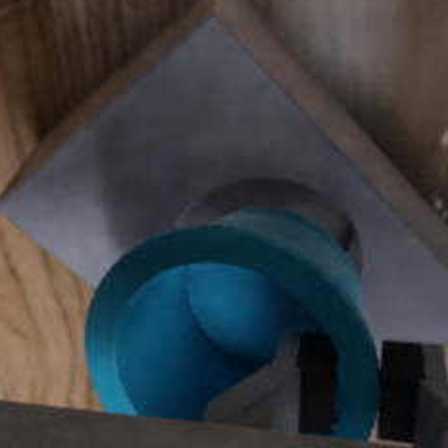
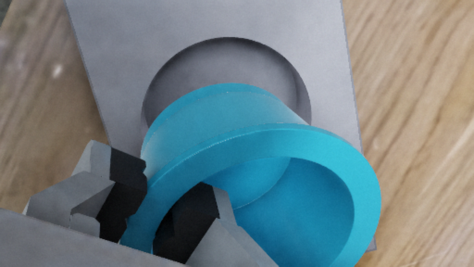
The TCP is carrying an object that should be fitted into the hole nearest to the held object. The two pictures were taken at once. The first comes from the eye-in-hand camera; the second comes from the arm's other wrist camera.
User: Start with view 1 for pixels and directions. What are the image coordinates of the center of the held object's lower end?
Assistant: [270, 292]

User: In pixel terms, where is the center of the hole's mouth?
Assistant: [264, 264]

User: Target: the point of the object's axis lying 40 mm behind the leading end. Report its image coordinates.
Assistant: [227, 367]

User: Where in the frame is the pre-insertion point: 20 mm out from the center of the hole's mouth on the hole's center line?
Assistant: [262, 302]

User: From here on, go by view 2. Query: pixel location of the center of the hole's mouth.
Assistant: [227, 123]

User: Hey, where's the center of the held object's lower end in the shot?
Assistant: [220, 153]

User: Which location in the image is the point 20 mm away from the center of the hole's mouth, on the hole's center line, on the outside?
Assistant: [233, 141]

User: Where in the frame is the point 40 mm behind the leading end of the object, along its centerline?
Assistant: [254, 236]

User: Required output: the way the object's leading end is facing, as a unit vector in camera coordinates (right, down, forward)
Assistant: [-0.26, -0.55, 0.79]

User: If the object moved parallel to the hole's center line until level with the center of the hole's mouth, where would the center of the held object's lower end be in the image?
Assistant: [215, 132]

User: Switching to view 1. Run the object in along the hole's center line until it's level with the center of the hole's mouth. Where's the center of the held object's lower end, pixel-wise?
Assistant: [271, 251]

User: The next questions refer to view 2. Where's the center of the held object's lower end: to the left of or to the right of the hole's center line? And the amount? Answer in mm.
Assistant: Left, 5.3 mm

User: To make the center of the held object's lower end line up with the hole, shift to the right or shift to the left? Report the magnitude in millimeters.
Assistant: Right, 5.3 mm

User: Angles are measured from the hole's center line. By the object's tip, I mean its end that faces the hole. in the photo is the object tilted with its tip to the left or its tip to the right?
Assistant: left

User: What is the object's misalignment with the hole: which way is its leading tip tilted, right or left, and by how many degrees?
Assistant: Left, 4 degrees

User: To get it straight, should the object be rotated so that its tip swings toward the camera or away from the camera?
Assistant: Away from the camera

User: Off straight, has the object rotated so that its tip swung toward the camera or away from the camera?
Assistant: Toward the camera

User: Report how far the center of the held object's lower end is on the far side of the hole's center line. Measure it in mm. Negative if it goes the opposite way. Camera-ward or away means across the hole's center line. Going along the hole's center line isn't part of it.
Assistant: +2.1

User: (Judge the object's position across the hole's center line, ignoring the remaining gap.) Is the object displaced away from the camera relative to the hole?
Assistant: Yes
